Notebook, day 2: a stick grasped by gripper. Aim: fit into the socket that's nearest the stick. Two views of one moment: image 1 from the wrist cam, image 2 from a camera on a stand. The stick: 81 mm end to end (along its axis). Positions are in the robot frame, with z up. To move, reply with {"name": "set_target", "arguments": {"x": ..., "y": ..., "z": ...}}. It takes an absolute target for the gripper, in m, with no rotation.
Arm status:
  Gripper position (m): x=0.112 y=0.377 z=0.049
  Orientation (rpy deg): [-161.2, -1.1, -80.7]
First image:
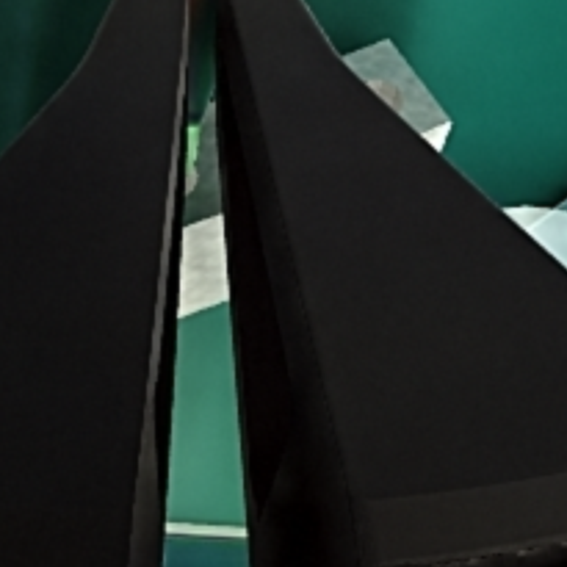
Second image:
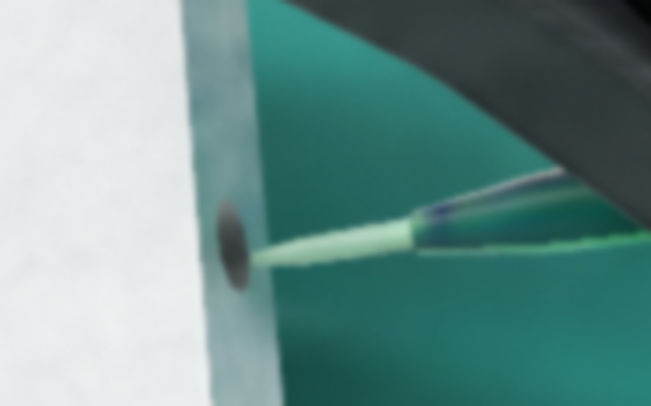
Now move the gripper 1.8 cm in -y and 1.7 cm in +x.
{"name": "set_target", "arguments": {"x": 0.129, "y": 0.359, "z": 0.049}}
